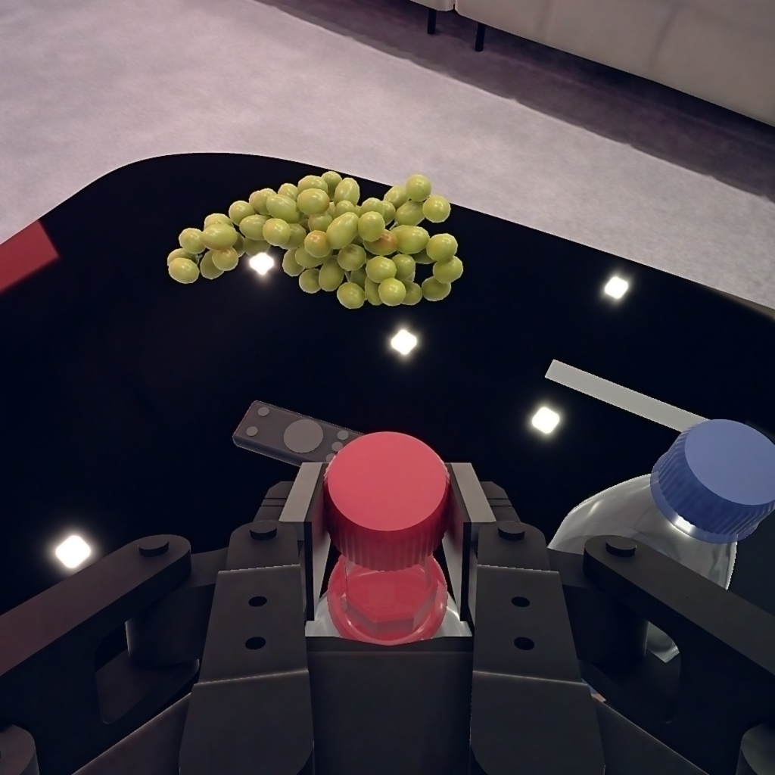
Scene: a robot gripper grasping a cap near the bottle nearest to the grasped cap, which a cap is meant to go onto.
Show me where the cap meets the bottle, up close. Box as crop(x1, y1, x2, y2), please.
crop(170, 340, 480, 650)
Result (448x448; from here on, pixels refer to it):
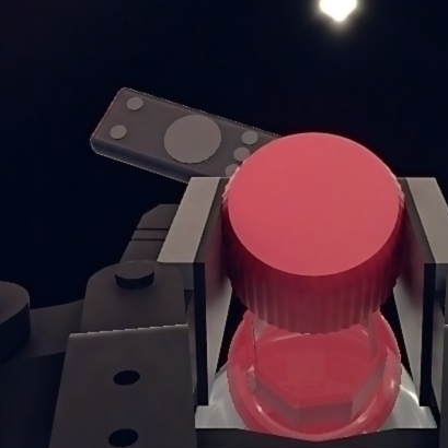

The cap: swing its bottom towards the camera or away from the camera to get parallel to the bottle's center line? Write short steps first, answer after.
Bottom at (313, 251)
10 mm back along its center line: (313, 220)
If it were straight, that would be at (313, 225)
The difference has a component of 5.7 px away from the camera
At about 5.55 px/mm, that's 5.7 / 5.55 = 1.0 mm
Its tail end leans asin(1.0 / 10) = 6° that way, so its bottom points towards the camera
Final answer: Away

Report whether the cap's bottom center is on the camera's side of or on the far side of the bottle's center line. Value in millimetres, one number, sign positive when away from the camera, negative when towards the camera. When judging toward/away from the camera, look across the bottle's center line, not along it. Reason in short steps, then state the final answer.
Bottom at (313, 251), bottle at (314, 334)
Gap along the axis ≈ 5.4 mm
Pushed straight on, it lands at (313, 264)
Its miss has a component of 69.5 px away from the camera
Scale that way ≈ 5.55 px/mm
Offset = 69.5 / 5.55 = 12.5 mm
Final answer: +12.5

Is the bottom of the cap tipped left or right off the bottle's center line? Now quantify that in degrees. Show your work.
Bottom at (313, 251)
10 mm back along its center line: (313, 220)
If it were straight, that would be at (313, 225)
The difference has a component of 0.1 px left
At about 6.13 px/mm, that's 0.1 / 6.13 = 0.0 mm
Its tail end leans asin(0.0 / 10) = 0° that way
Final answer: 0°

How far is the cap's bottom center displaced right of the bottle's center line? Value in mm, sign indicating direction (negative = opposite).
-0.3
